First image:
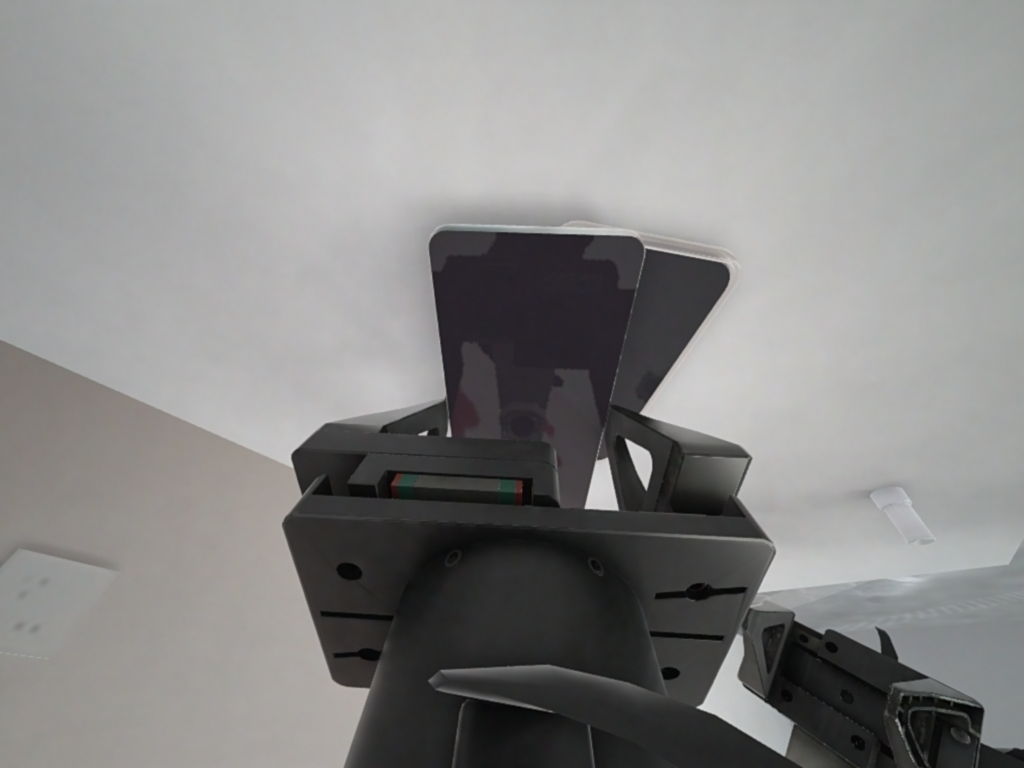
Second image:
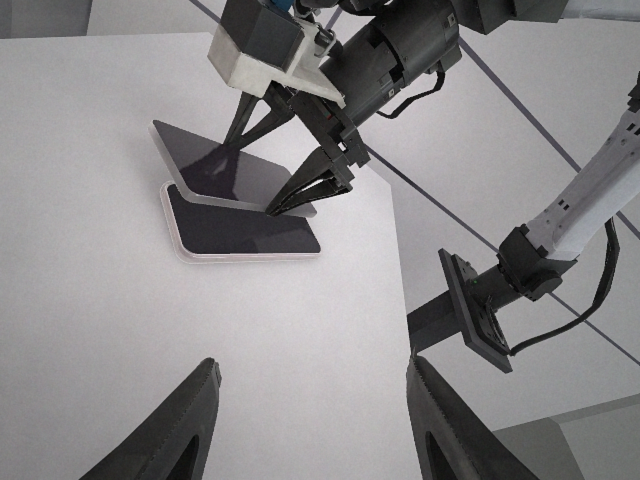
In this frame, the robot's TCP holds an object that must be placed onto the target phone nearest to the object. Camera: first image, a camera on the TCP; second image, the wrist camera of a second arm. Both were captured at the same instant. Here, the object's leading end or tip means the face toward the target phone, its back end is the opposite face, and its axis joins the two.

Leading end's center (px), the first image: [526, 406]
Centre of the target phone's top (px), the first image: [591, 382]
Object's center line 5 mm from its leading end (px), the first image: [526, 413]
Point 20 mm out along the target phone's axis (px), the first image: [595, 412]
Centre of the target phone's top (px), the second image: [255, 222]
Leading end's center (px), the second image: [247, 182]
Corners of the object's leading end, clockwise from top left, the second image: [143, 125], [281, 172], [314, 219], [183, 202]
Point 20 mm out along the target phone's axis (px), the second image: [266, 208]
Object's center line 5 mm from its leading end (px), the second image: [251, 179]
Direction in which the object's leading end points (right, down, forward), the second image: [-0.69, 0.61, 0.39]
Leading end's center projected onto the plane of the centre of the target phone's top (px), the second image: [239, 195]
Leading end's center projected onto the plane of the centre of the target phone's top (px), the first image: [527, 380]
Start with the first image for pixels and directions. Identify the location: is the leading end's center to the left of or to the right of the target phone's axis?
Left
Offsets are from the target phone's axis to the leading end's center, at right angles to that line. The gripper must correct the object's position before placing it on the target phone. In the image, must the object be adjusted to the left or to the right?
To the right
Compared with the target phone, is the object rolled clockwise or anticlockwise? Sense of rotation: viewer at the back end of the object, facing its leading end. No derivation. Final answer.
Anticlockwise
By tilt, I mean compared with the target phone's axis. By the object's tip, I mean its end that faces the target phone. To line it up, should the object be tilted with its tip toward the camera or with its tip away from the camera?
Tilt it 10° with its tip toward the camera.
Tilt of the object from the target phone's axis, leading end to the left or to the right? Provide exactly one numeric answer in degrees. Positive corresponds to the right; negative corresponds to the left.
-1
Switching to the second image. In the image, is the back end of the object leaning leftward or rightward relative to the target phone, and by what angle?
Rightward, 5°
